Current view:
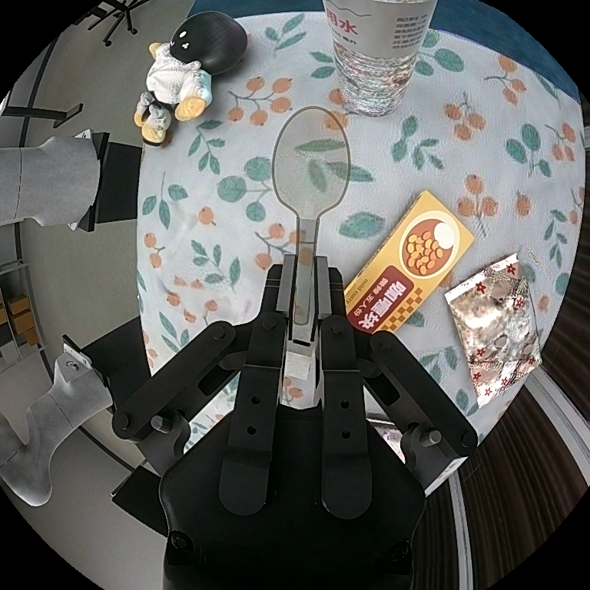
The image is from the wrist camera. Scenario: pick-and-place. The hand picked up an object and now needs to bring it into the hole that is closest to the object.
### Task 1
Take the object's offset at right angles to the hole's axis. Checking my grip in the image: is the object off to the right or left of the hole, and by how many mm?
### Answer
Left, 2.0 mm
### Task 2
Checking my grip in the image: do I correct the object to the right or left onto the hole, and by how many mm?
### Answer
Right, 2.0 mm
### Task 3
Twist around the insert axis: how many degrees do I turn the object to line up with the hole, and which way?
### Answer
13°, clockwise
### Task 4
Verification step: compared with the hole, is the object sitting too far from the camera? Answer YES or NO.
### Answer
YES
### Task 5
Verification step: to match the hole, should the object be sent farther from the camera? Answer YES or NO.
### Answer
NO
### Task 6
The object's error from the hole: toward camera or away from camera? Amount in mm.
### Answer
Away from camera, 1.8 mm.
